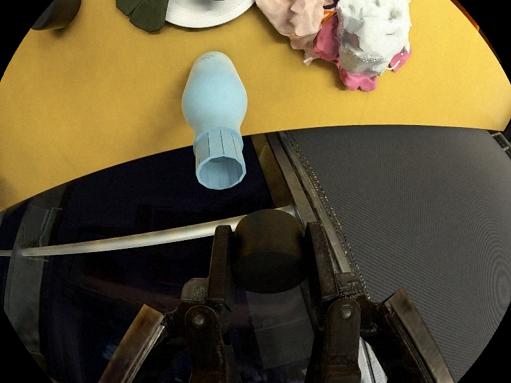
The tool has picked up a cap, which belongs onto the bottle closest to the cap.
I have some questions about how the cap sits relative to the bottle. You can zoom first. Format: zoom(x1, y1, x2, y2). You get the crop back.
zoom(170, 80, 370, 280)
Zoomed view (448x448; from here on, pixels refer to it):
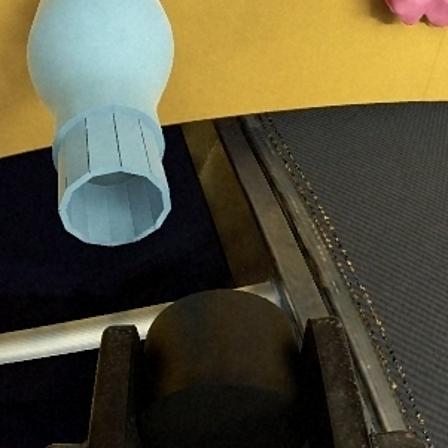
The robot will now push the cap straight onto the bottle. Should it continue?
Not yet. Tilt the cap's rear end 11° right and 23° to the far side, pivoting on its leading end. Move the cap 0.019 m left and 0.012 m to the near side. Then slide it straight on.
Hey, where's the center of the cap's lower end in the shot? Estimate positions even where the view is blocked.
(220, 349)
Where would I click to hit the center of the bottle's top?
(115, 209)
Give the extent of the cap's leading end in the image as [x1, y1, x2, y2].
[145, 289, 295, 396]
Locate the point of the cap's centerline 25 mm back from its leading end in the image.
(224, 432)
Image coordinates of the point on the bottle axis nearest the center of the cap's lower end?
(137, 346)
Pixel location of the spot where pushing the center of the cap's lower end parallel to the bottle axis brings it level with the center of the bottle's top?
(185, 223)
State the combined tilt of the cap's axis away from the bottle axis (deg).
25°
